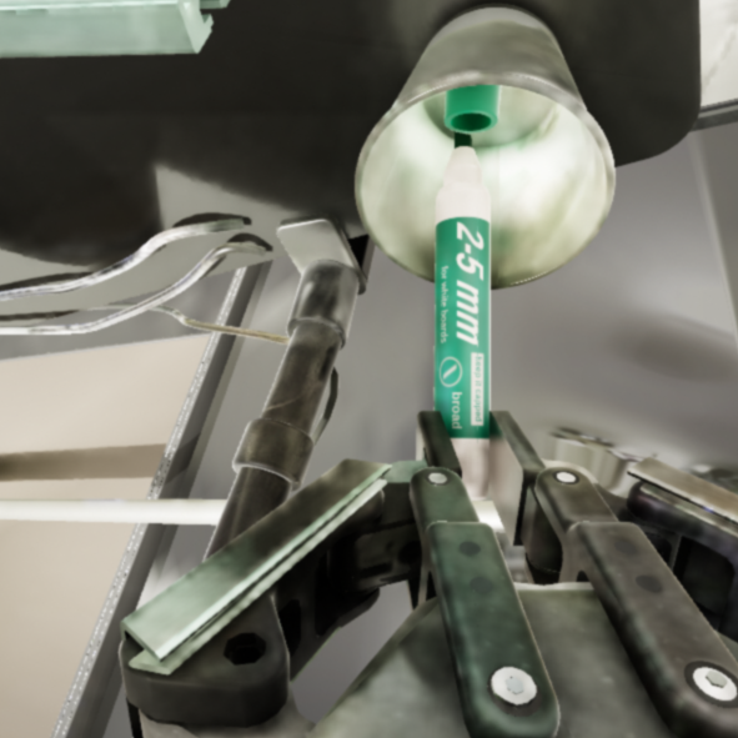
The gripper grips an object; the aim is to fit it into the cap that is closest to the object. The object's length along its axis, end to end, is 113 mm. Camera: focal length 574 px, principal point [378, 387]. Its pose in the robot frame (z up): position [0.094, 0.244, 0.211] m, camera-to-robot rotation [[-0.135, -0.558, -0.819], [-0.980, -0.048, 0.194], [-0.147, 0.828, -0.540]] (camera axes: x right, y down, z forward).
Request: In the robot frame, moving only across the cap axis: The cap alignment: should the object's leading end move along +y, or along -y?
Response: -y

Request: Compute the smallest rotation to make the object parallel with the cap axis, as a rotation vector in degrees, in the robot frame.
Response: [-2, -6, -2]

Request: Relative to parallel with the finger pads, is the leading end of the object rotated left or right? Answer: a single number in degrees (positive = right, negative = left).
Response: 0.5

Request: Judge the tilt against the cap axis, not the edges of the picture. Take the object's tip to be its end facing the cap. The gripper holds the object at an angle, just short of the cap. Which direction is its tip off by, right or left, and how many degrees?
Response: Left, 2.3 degrees

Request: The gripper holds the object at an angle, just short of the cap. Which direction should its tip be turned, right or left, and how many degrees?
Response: Right, 2.3 degrees

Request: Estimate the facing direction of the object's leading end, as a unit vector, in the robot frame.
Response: [0.48, 0.05, -0.88]

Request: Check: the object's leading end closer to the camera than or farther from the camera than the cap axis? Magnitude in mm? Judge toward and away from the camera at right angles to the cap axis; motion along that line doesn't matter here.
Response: Farther, 3.6 mm

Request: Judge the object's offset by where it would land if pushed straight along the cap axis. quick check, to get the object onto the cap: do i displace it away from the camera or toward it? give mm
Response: toward the camera, 3.6 mm

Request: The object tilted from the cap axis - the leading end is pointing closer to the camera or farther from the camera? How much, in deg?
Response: Farther, 6.2 degrees

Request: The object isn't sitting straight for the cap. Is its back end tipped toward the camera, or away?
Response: Toward

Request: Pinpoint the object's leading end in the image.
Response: [461, 132]

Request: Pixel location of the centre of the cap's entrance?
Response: [470, 122]

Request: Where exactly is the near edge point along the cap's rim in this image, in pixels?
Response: [471, 112]

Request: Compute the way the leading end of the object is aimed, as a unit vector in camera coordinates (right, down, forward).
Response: [0.02, -1.00, 0.09]

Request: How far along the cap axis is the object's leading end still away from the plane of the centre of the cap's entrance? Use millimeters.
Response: 1.5 mm

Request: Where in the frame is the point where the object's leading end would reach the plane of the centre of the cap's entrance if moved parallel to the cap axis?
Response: [461, 127]
